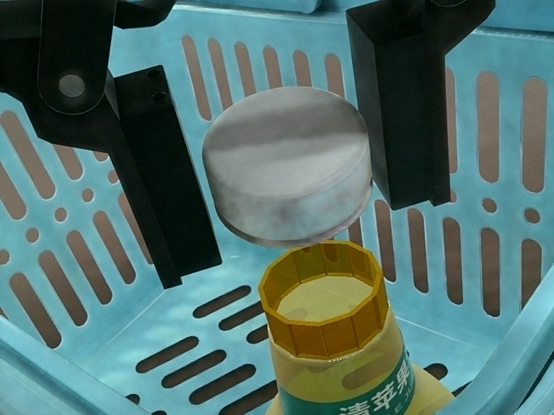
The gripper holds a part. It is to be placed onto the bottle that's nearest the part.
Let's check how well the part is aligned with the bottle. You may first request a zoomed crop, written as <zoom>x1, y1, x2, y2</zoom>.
<zoom>150, 90, 450, 390</zoom>
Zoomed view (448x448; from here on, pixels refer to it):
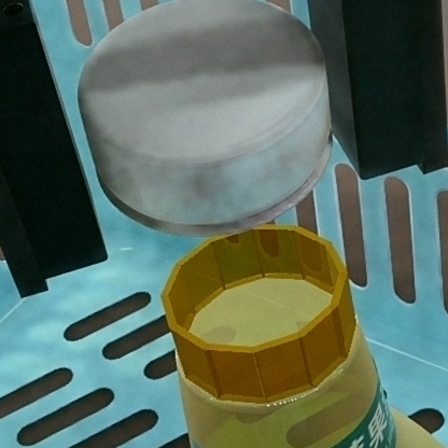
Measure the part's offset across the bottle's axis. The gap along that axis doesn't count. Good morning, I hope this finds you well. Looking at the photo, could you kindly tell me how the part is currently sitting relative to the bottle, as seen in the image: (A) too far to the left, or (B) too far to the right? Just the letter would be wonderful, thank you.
A
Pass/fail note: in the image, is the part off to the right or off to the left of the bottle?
Off to the left
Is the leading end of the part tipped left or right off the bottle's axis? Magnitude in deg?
Left, 3 degrees
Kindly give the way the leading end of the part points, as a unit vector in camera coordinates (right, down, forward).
[0.14, 0.67, 0.73]
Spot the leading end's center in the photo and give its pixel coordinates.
(212, 146)
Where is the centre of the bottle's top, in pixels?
(252, 284)
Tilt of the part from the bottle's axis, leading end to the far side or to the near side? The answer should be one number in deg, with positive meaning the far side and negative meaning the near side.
12
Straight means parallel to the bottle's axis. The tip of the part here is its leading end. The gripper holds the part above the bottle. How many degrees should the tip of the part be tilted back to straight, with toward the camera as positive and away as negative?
+12°
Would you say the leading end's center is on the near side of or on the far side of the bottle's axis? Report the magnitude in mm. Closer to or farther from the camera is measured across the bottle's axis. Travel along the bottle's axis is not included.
Far side, 4.2 mm
